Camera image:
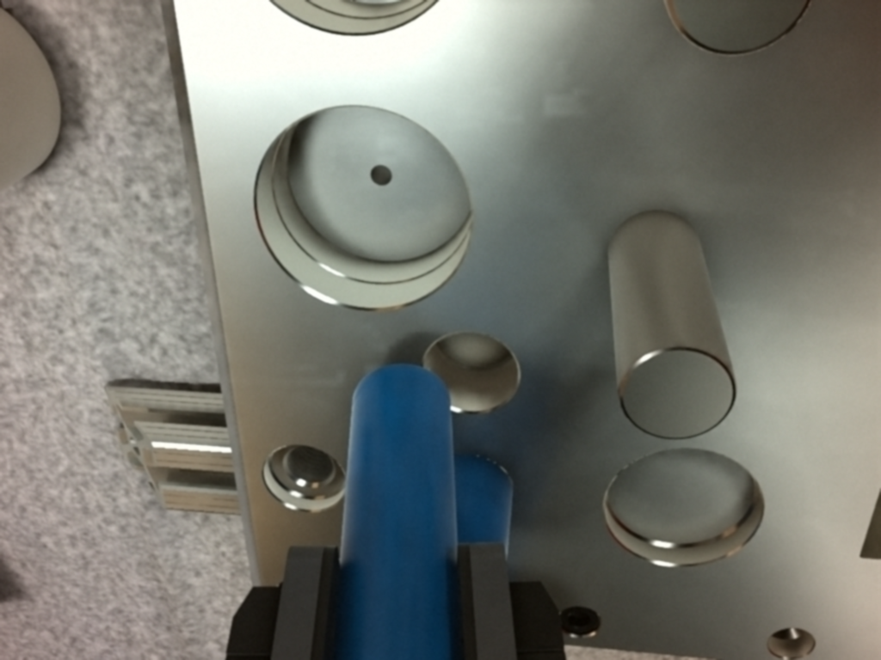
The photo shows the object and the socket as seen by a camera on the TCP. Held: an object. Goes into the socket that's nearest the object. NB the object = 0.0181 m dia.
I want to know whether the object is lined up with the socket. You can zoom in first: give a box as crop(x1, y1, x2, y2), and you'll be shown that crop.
crop(180, 140, 700, 660)
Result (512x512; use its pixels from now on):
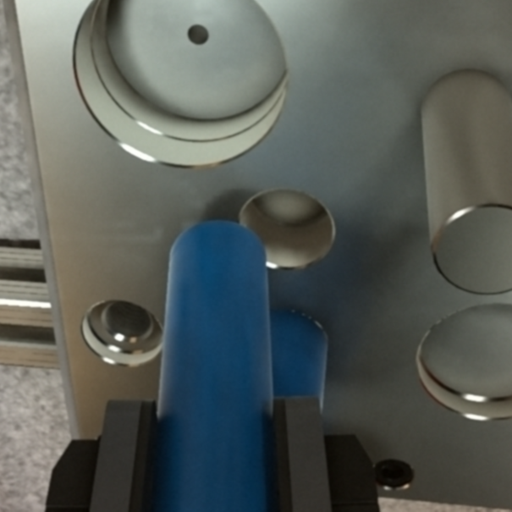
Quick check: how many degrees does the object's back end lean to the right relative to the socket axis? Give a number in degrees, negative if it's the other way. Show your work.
Leading end at (218, 255)
50 mm back along its center line: (214, 486)
If it were straight, that would be at (160, 458)
The difference has a component of 59.0 px to the right
At about 6.95 px/mm, that's 59.0 / 6.95 = 8.5 mm
Its back end leans asin(8.5 / 50) = 10° that way, so its leading end points to the left
Final answer: 10
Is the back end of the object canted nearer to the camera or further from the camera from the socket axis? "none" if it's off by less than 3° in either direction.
further
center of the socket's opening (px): (285, 229)
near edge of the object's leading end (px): (226, 218)
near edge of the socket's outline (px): (295, 190)
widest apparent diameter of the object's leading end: 96 px
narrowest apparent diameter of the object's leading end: 71 px
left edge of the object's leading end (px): (170, 249)
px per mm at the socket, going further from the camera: 4.2
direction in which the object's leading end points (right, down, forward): [-0.02, -0.62, 0.79]
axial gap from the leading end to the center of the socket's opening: 10.5 mm
